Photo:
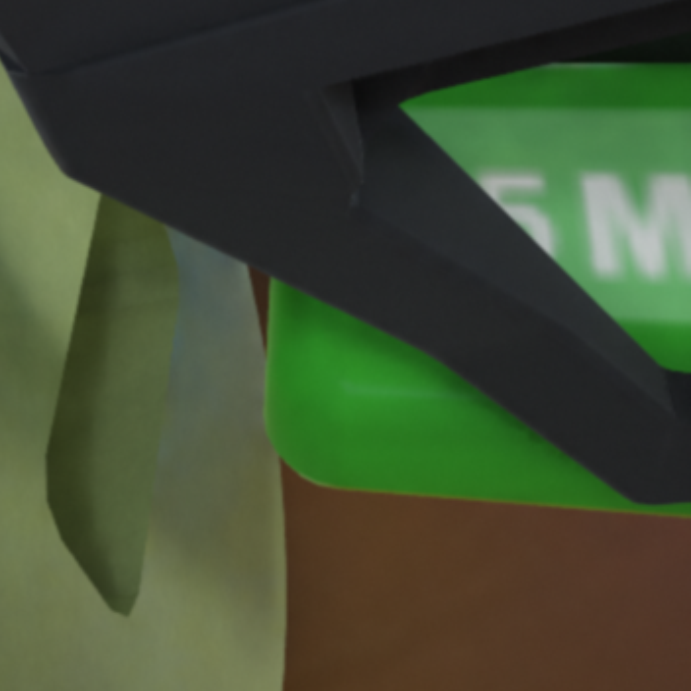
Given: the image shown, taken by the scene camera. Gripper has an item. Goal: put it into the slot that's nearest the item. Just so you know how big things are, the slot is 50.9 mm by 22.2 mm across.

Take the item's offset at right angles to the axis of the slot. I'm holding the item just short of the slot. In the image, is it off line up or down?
up

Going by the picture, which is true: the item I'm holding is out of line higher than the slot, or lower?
higher

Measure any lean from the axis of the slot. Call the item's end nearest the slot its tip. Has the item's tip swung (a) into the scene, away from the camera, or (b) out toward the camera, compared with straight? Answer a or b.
b

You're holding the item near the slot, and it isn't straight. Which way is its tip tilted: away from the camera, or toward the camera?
toward

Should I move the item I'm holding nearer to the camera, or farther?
I should move it nearer.

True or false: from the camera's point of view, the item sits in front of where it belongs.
False

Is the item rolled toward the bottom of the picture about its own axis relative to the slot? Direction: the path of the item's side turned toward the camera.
Yes

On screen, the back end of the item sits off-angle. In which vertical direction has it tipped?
Down
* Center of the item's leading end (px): [271, 262]
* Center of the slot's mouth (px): [122, 363]
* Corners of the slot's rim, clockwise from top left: [114, 127], [183, 266], [132, 640], [35, 503]
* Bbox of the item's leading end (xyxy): [260, 73, 280, 468]
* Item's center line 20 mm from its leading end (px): [464, 269]
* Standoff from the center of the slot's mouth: 12 mm
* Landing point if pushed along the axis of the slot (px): [165, 282]
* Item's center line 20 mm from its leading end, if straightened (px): [462, 225]
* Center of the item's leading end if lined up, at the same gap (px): [240, 344]
